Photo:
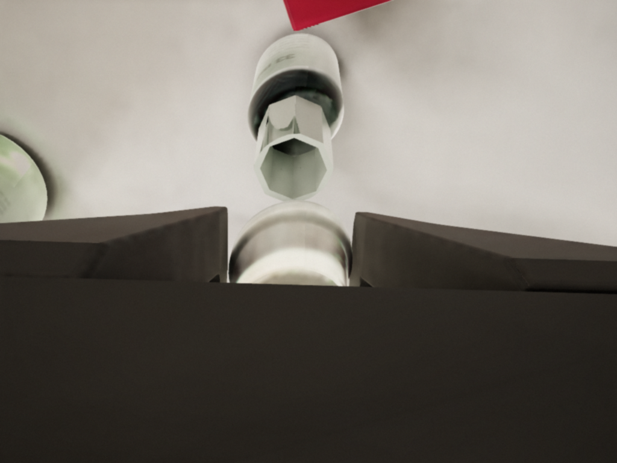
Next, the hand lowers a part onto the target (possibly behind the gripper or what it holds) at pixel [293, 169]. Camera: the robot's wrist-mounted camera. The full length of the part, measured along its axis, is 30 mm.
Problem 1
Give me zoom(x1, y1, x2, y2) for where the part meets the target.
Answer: zoom(200, 130, 460, 390)
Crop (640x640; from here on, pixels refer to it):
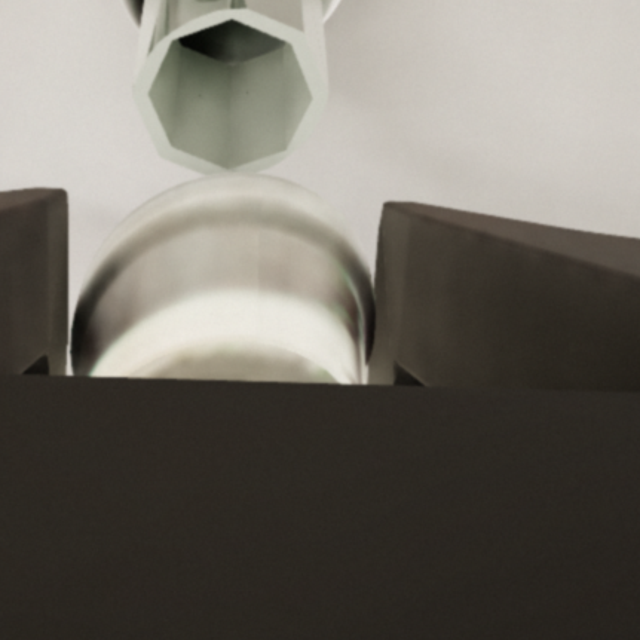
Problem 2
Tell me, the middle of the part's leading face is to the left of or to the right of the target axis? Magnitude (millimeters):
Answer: 0 mm
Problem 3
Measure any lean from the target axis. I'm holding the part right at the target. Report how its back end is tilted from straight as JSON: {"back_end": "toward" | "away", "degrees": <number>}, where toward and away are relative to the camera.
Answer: {"back_end": "toward", "degrees": 11}
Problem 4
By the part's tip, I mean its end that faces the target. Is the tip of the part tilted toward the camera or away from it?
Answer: away
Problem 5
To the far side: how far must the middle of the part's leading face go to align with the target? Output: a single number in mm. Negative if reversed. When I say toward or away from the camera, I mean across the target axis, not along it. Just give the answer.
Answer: -3
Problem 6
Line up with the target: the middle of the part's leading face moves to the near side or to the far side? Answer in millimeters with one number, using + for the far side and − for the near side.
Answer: -3
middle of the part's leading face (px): [224, 302]
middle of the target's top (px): [231, 96]
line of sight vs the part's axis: 20°
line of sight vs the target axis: 25°
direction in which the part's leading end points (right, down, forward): [-0.01, -0.32, 0.95]
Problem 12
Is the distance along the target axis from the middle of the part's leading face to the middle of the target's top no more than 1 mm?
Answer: no
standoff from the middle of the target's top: 31 mm
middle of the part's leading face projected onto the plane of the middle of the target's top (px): [229, 123]
